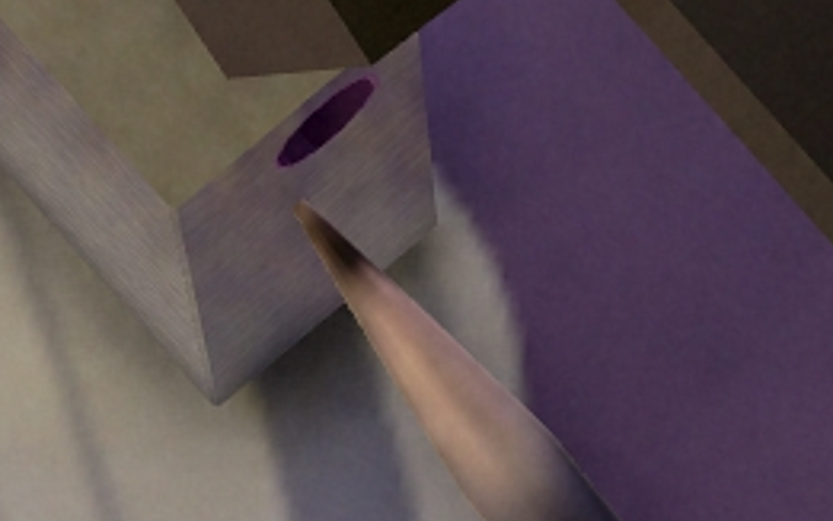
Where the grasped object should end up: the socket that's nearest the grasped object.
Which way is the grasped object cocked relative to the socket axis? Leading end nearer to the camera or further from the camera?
nearer
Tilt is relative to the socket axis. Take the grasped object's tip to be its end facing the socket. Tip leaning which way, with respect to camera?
Toward the camera.
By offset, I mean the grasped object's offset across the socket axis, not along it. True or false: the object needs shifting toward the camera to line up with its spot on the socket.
False
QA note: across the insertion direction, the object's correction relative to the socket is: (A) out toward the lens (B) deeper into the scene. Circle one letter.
B
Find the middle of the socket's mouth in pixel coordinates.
[326, 122]
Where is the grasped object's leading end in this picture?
[297, 203]
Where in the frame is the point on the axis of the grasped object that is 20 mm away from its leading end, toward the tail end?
[488, 440]
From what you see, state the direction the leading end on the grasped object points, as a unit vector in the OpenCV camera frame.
[-0.63, -0.78, 0.05]
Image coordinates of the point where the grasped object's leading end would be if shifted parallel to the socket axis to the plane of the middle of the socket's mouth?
[265, 168]
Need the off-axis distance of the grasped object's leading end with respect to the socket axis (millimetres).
5.3 mm
